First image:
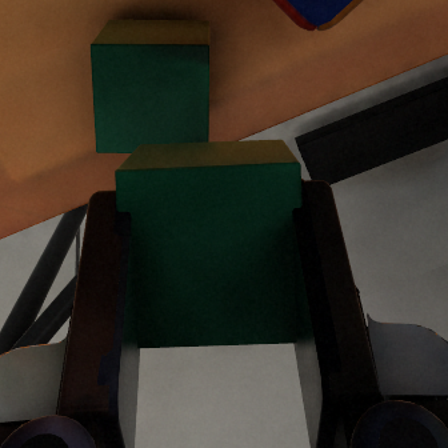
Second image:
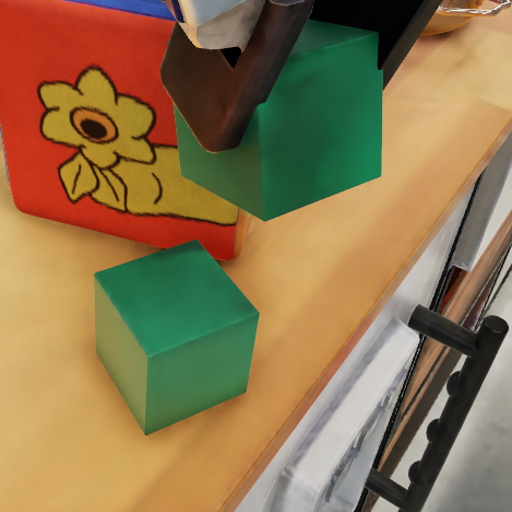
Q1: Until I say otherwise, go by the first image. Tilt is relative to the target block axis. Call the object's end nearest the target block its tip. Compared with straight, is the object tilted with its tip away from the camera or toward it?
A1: It's tilted with its tip away from the camera.
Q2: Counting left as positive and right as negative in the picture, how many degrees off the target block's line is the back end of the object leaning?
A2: 3°
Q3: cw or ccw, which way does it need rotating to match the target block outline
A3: cw
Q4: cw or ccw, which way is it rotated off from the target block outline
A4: ccw
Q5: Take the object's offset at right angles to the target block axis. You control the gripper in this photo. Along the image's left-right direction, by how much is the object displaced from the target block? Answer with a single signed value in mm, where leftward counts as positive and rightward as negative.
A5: -17.0 mm
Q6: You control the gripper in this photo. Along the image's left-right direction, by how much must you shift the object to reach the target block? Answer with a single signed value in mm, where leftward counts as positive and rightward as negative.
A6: +17.0 mm
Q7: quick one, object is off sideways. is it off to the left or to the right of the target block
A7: to the right
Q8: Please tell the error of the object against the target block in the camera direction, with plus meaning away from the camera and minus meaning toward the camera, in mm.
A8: +9.3 mm
